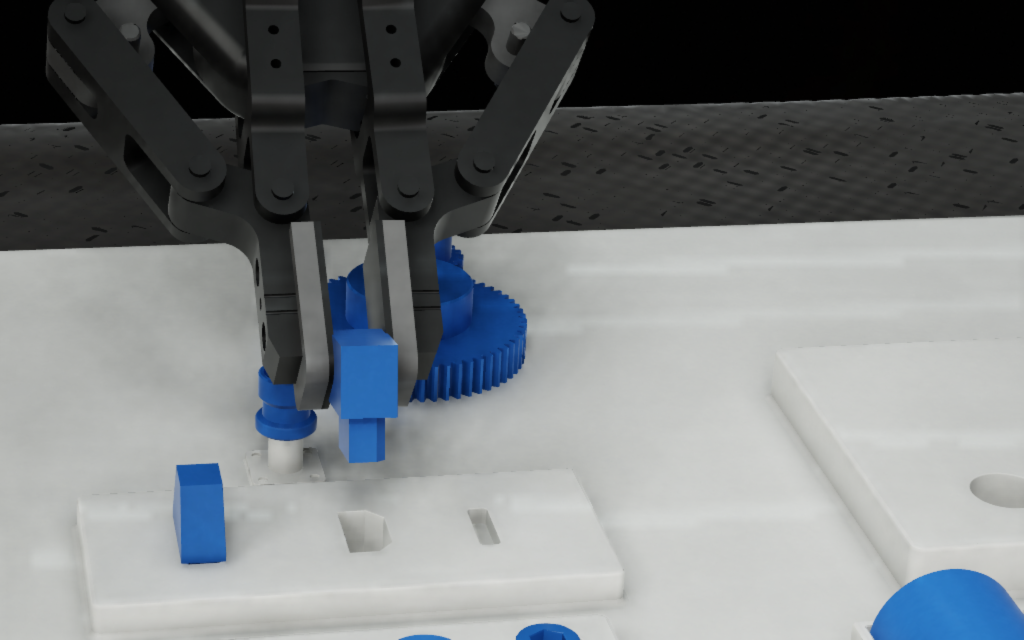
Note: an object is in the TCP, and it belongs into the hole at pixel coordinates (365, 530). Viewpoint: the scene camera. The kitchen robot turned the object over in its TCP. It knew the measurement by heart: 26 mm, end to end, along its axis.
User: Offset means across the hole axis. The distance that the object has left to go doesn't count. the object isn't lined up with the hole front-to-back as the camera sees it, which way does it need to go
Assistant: back, away from the camera

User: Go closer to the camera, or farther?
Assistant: Farther.

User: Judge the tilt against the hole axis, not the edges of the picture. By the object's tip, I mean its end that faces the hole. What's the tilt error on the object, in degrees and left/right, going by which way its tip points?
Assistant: 2° right

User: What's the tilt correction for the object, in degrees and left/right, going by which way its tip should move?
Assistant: 2° left

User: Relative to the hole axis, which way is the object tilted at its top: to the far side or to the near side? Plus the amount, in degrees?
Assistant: far side, 15°

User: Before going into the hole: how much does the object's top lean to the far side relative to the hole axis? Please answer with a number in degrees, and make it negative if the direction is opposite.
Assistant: 15

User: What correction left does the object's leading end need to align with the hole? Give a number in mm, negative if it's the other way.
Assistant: -1.2
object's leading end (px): (362, 454)
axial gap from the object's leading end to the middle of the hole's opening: 24.7 mm
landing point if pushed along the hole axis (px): (358, 553)
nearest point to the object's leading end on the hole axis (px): (368, 433)
